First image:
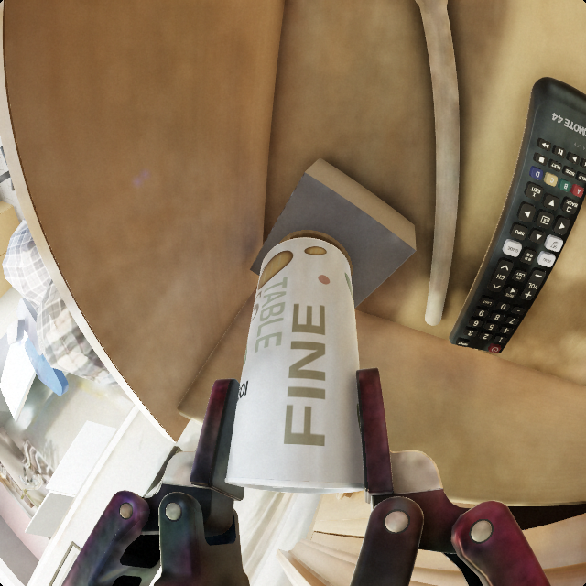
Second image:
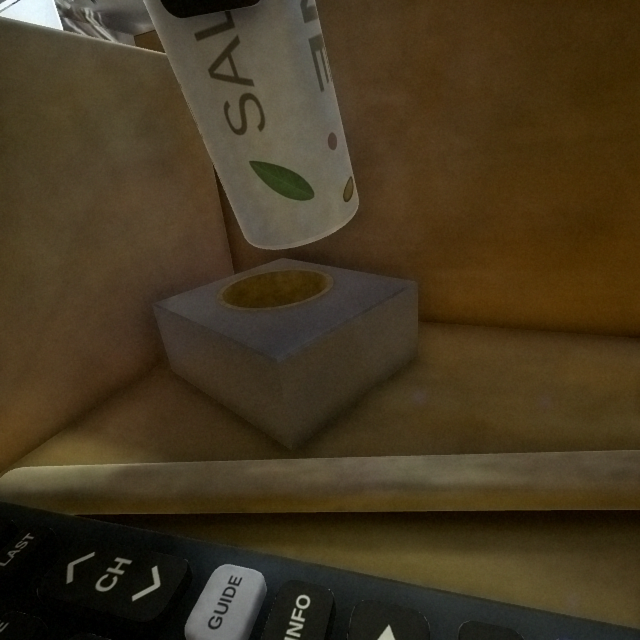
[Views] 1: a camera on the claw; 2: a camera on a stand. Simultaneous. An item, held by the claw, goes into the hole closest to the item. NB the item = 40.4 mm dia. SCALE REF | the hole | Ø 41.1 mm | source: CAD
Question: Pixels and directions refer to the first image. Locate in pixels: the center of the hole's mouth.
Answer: [312, 265]

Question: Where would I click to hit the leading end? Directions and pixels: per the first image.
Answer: [305, 270]

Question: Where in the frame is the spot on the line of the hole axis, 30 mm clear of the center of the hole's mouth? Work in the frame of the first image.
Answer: [295, 300]

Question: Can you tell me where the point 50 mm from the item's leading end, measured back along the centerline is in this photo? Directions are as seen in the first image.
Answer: [301, 369]

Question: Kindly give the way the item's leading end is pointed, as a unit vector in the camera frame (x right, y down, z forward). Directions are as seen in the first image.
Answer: [0.06, -0.74, 0.68]

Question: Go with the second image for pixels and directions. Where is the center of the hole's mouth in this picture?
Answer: [275, 286]

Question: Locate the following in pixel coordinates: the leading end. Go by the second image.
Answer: [302, 220]

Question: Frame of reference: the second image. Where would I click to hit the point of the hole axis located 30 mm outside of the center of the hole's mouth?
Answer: [262, 207]

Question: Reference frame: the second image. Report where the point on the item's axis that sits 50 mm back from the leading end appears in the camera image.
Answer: [246, 48]

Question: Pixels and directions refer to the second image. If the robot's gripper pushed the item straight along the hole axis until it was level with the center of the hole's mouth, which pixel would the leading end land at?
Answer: [310, 289]

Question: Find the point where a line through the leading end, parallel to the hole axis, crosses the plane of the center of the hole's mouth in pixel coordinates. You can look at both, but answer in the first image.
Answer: [319, 243]

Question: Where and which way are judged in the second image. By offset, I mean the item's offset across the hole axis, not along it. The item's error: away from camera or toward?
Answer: Toward the camera.

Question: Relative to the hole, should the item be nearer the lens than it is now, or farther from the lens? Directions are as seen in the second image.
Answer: Farther

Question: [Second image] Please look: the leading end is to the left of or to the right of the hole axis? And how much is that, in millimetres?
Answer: Right, 12.9 mm

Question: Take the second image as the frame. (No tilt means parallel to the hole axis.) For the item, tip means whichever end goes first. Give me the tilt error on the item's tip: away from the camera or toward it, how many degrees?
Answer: Away from the camera, 12°

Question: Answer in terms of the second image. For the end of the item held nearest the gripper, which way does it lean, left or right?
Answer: left

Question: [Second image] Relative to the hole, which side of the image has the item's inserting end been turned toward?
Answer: Right

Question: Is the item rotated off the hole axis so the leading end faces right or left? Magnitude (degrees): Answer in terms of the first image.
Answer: Left, 16°

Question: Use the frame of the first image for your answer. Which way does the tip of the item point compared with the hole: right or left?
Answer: Left
